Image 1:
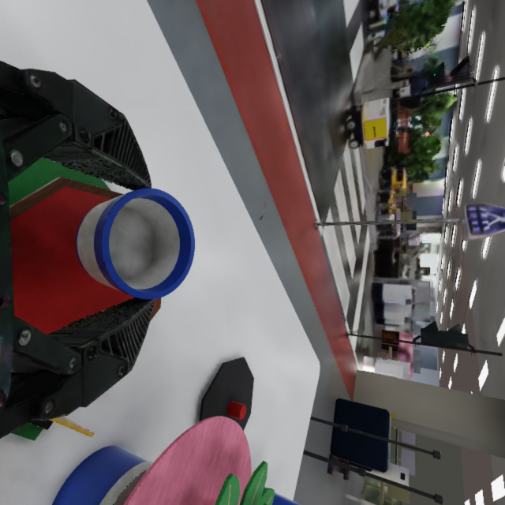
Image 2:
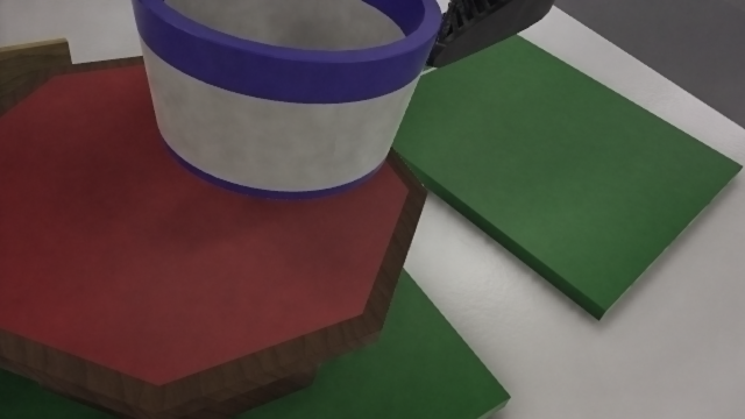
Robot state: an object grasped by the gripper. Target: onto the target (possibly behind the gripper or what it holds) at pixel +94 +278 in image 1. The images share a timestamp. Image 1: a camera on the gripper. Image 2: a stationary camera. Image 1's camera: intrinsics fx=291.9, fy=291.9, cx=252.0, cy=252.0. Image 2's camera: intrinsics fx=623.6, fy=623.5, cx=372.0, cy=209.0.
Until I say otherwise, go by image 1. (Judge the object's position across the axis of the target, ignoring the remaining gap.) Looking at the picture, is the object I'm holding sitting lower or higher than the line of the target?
higher

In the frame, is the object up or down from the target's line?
It's up from the line in the frame.

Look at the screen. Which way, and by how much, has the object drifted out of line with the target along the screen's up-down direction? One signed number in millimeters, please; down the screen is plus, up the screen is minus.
-26 mm

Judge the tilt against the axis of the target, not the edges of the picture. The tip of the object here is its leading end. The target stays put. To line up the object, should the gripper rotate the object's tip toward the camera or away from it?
Rotate the tip 4° toward the camera.

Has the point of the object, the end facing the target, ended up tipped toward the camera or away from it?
Away from it

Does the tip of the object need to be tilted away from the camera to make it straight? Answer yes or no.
no
